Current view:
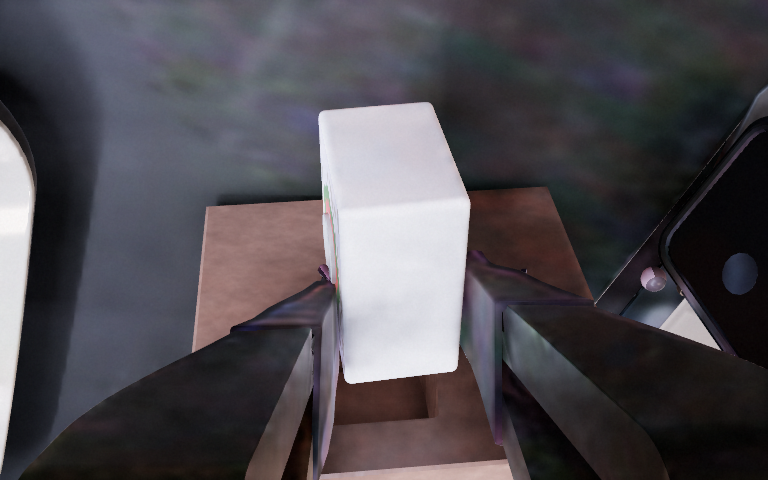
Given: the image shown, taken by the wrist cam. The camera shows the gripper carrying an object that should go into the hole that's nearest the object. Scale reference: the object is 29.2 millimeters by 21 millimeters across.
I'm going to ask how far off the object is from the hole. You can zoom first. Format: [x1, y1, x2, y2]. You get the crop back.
[190, 30, 640, 480]
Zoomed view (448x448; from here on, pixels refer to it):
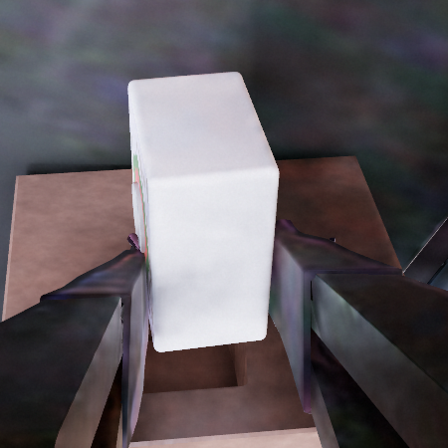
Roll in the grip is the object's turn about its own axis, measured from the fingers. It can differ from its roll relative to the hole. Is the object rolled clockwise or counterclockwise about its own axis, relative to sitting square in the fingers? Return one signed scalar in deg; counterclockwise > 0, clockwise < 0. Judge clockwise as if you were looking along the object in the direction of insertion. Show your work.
Across its leading end, its midline runs from (144, 294) to (249, 283)
Square in the fingers, that would run from (144, 290) to (250, 287)
So it's rolled about 6° counterclockwise
Answer: 6
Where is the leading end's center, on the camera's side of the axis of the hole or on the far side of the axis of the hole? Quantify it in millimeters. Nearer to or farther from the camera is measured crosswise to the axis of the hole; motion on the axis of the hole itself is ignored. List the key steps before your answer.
Leading end at (197, 288), hole at (184, 327)
Gap along the axis ≈ 10.0 mm
Pushed straight in, it lands at (197, 327)
Its miss has a component of 0.7 px away from the camera
Scale that way ≈ 3.89 px/mm
Offset = 0.7 / 3.89 = 0.2 mm
Answer: Far side, 0.2 mm
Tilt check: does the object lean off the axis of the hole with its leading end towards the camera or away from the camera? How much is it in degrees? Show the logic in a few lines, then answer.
If it were straight, the object would be seen about 46° from end-on
It's seen about 45° from end-on
Its tail end leans 46 - 45 = 1° towards the camera, so its leading end points away from the camera
Answer: Away, 1°
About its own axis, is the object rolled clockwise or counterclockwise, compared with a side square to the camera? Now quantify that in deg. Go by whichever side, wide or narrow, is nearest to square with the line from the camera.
Counterclockwise, 10°
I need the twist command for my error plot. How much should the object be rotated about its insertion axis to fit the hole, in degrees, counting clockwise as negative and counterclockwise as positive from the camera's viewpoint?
-4°
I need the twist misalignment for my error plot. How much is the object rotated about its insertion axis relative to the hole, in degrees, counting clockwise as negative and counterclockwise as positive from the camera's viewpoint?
4°
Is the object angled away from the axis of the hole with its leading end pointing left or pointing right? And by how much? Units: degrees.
0°
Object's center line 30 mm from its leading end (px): (198, 155)
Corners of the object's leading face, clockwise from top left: (135, 241), (234, 231), (267, 342), (154, 355)
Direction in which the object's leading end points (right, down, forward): [0.00, 0.77, 0.63]
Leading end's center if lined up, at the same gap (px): (184, 289)
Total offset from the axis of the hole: 2.5 mm
